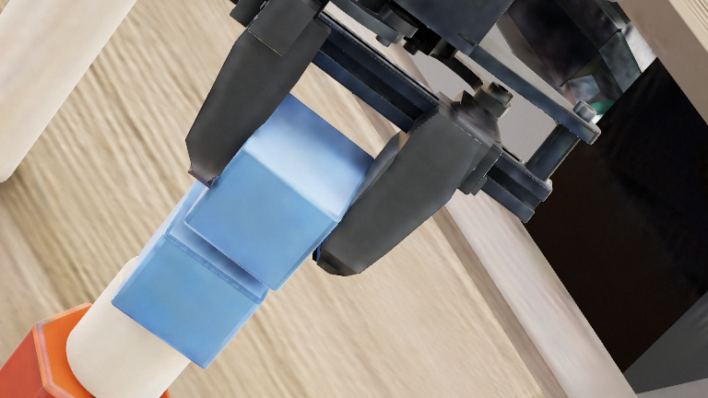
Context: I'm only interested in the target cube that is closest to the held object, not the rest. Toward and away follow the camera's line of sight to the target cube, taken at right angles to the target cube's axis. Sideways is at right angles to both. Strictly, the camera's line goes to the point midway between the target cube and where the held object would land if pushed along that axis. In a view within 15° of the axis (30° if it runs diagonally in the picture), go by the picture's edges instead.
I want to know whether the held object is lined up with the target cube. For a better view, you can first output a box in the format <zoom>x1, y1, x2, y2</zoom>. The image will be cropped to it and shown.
<zoom>120, 100, 380, 360</zoom>
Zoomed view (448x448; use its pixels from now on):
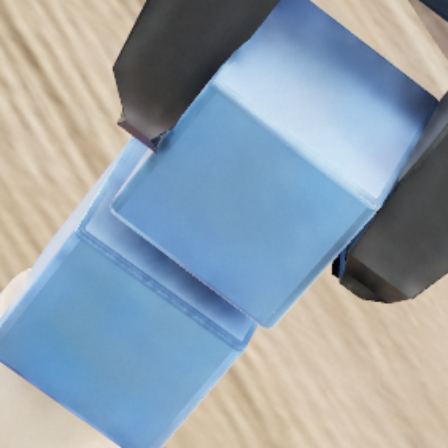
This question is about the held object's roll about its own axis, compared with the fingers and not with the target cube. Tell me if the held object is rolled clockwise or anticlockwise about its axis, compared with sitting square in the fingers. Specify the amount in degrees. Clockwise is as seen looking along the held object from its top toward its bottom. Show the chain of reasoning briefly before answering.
Across its bottom, its midline runs from [141, 157] to [302, 279]
Square in the fingers, that would run from [140, 158] to [302, 278]
So it's rolled about 1° clockwise
Answer: clockwise, 1 degree
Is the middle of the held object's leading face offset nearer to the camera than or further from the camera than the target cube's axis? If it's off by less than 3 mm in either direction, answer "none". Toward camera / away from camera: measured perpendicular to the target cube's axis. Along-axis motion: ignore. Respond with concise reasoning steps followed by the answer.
Bottom at [222, 218], target cube at [191, 236]
Gap along the axis ≈ 4.2 mm
Pushed straight on, it lands at [207, 236]
Its miss has a component of 10.3 px further from the camera
Scale that way ≈ 4.24 px/mm
Offset = 10.3 / 4.24 = 2.4 mm
Answer: none
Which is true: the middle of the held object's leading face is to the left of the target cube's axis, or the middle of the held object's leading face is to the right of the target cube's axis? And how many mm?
right, 1.8 mm
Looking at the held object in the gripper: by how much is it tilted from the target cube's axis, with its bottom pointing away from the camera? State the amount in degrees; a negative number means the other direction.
2
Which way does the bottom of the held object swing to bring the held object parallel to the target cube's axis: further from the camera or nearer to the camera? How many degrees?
nearer, 2 degrees
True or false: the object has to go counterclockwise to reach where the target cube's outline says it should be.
True.
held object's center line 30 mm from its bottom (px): [330, 91]
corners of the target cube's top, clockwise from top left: [138, 126], [303, 244], [246, 351], [74, 228]
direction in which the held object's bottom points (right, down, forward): [-0.53, 0.60, 0.60]
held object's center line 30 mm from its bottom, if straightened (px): [330, 85]
